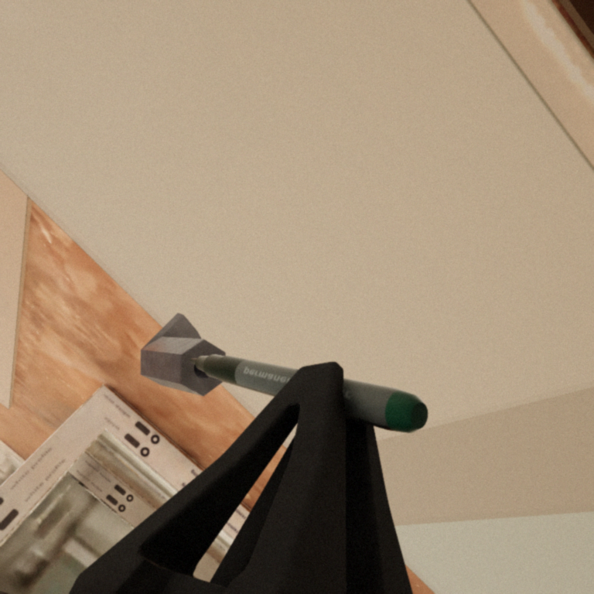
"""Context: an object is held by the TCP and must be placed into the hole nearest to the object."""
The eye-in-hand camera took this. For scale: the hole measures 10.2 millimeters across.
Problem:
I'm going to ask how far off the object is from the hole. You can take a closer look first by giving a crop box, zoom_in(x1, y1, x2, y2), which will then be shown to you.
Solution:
zoom_in(130, 290, 250, 410)
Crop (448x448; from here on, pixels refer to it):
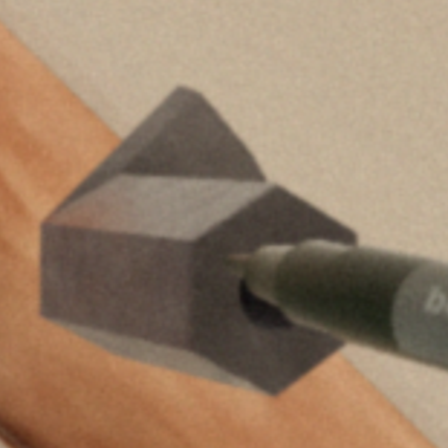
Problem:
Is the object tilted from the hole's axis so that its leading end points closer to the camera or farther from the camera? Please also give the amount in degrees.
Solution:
1° farther
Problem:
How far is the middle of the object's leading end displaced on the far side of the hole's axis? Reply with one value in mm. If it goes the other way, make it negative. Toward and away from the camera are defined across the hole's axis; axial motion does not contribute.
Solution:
-9.7
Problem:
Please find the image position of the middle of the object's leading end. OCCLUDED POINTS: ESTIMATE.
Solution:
[225, 261]
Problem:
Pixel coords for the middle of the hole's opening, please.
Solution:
[277, 290]
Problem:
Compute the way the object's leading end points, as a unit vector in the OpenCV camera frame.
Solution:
[-0.59, 0.01, 0.81]
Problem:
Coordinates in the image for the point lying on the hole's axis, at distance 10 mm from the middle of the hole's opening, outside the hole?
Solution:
[316, 296]
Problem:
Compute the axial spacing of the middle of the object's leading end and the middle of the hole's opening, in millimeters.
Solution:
4.4
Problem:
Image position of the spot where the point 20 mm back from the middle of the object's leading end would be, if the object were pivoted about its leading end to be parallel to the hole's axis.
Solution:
[304, 272]
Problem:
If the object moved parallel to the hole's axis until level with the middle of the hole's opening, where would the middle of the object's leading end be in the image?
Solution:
[210, 259]
